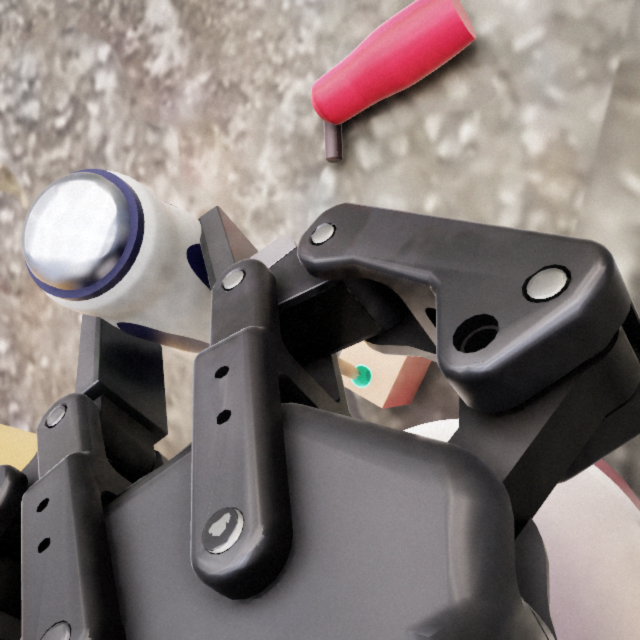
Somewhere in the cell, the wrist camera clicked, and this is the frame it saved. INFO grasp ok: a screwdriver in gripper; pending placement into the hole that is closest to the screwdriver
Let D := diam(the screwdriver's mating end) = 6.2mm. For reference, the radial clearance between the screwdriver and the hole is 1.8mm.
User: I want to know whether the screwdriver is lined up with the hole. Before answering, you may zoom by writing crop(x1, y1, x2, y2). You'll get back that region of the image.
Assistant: crop(310, 320, 410, 420)
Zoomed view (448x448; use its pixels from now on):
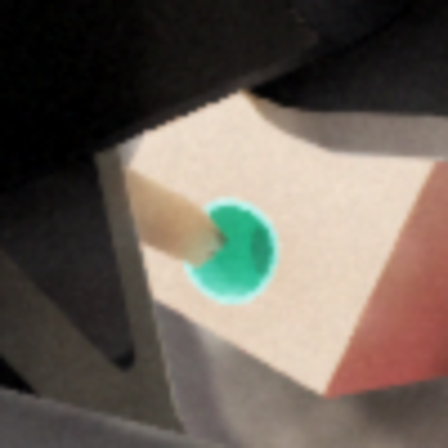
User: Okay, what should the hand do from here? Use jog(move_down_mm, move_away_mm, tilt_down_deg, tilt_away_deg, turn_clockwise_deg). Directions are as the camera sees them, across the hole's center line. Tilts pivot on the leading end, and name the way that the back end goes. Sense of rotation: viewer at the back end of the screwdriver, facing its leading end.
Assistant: jog(0.6, -0.9, 9, 8, 0)
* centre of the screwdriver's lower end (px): [216, 247]
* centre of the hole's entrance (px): [230, 251]
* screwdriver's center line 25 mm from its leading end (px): [148, 212]
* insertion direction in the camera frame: [0.45, 0.05, 0.89]
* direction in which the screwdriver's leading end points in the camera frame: [0.32, 0.21, 0.92]
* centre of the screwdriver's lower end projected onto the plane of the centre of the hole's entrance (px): [222, 246]
